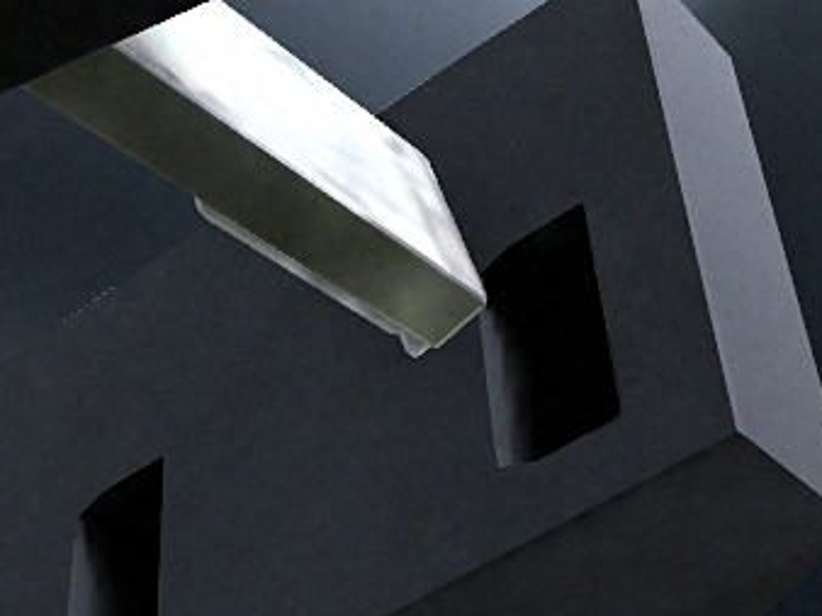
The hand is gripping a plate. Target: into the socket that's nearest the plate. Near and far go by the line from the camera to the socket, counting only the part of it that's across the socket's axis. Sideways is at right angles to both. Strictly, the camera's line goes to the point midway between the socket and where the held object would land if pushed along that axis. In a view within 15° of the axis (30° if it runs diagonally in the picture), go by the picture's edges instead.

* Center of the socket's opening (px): (542, 336)

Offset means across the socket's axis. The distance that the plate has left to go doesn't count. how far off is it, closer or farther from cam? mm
closer, 6.4 mm

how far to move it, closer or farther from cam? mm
farther, 6.4 mm

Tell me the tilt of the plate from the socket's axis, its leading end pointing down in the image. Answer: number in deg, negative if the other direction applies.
-1.4

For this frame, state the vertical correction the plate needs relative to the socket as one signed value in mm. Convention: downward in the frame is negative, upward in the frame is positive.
+0.6 mm

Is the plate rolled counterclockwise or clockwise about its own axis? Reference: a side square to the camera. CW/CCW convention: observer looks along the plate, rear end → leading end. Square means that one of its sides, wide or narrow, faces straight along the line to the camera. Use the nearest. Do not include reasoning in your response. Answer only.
Clockwise
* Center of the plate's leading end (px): (423, 257)
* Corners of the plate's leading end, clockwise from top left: (362, 214), (426, 155), (492, 306), (419, 369)

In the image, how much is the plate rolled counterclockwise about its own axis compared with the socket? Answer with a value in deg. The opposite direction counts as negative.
13.3
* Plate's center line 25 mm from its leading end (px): (177, 87)
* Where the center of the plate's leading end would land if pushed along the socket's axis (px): (575, 369)

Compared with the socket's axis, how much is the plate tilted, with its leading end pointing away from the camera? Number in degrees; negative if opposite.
-0.2
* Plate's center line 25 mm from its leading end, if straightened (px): (182, 80)
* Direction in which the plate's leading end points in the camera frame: [0.53, 0.41, 0.74]
